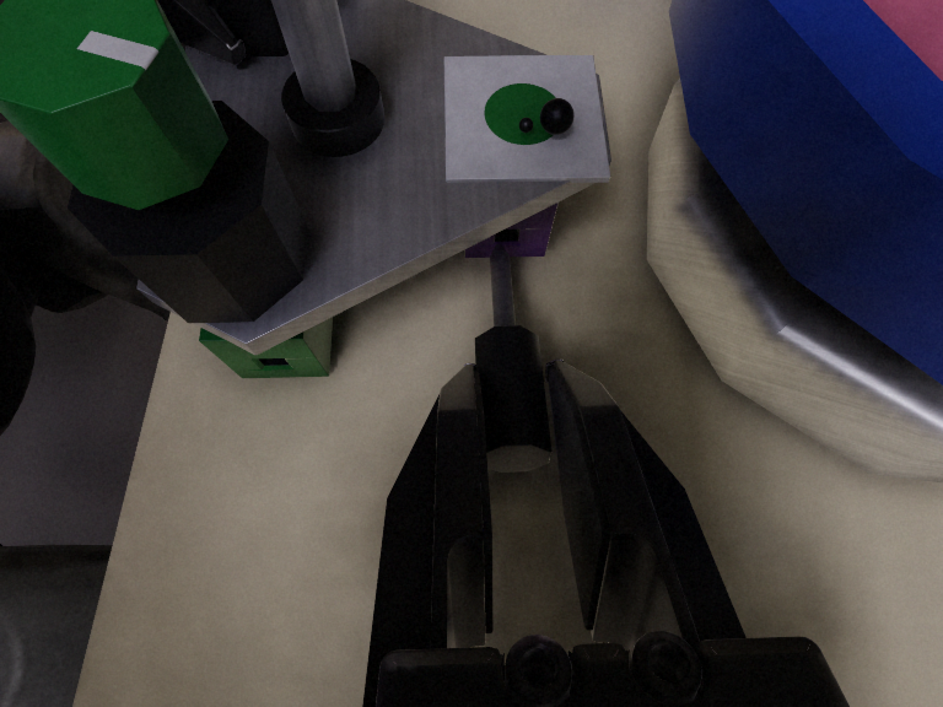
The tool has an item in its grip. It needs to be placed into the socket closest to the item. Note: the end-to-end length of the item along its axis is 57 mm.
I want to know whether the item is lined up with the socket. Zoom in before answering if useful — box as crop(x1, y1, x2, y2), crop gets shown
crop(360, 190, 560, 390)
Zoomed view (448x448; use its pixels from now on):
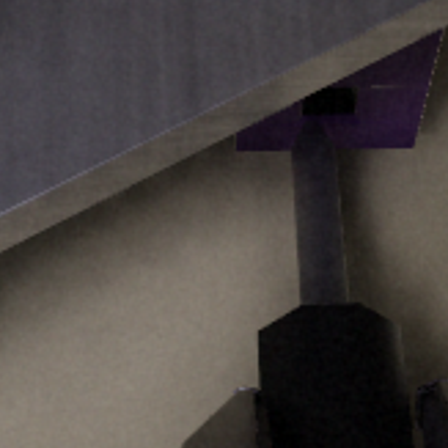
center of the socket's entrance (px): (330, 104)
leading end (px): (310, 125)
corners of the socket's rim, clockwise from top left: (304, 89), (359, 88), (355, 118), (303, 120)
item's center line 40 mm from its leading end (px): (334, 435)
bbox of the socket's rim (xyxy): [303, 88, 359, 120]
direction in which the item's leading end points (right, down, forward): [-0.03, -0.84, 0.54]
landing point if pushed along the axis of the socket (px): (309, 95)
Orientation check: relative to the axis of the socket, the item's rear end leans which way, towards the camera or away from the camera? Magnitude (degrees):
towards, 11 deg
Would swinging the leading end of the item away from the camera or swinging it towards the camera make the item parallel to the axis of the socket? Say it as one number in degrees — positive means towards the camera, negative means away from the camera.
11
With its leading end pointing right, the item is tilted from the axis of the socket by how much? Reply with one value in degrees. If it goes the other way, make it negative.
-1
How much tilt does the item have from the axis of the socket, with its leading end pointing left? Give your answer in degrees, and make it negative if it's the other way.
1
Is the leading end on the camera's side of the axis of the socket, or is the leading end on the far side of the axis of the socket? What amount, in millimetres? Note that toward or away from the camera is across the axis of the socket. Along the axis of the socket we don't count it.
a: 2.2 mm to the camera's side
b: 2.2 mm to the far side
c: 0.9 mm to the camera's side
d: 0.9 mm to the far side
a
